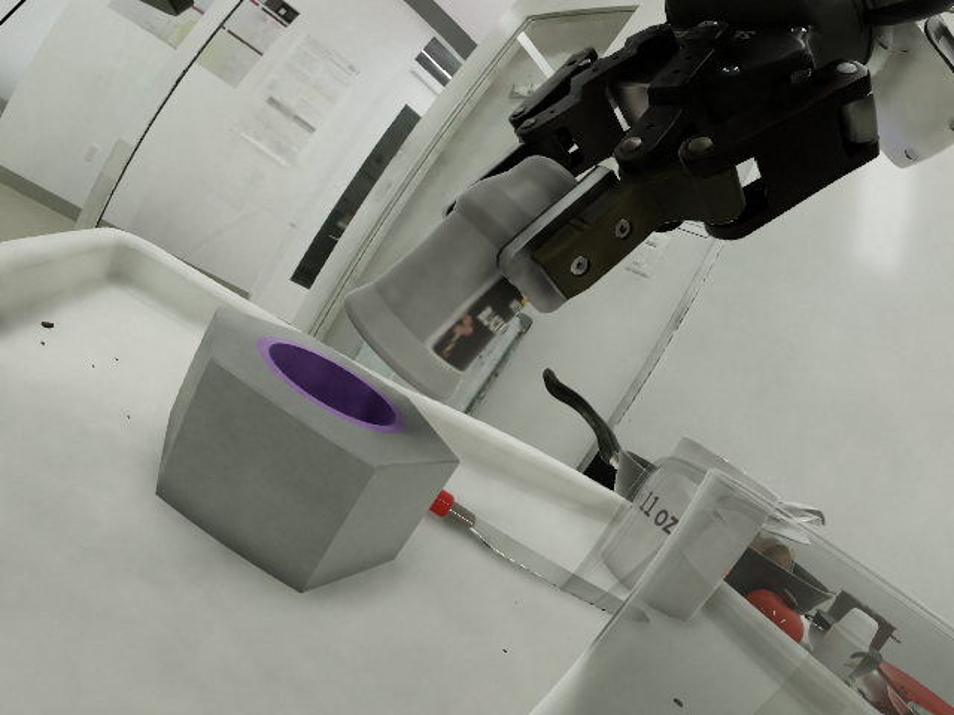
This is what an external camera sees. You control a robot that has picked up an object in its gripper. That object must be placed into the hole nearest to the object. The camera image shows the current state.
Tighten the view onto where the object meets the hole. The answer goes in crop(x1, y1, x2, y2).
crop(130, 100, 690, 660)
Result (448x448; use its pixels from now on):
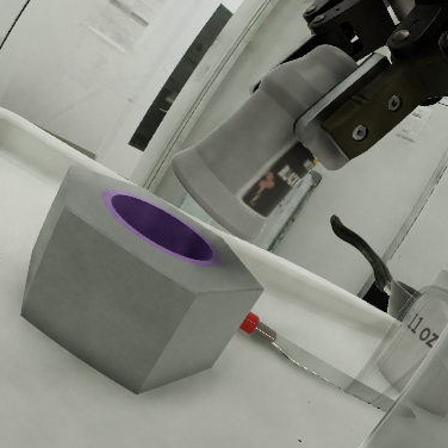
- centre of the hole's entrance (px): [163, 226]
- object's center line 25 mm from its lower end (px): [260, 152]
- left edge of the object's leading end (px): [170, 158]
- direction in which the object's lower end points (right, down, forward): [-0.72, 0.69, 0.10]
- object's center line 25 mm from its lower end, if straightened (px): [248, 143]
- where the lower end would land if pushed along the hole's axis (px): [186, 243]

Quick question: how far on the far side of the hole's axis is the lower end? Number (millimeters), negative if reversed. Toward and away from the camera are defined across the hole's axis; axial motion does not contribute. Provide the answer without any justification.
-3.5

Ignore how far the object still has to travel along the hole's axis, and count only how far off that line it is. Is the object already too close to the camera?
Yes

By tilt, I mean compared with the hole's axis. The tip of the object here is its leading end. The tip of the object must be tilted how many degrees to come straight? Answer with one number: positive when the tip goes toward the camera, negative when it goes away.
+5°

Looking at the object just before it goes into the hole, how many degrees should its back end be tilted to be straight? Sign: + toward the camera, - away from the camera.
-5°

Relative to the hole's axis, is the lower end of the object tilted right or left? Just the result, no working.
left

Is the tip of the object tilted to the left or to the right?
The tip is tilted to the left.
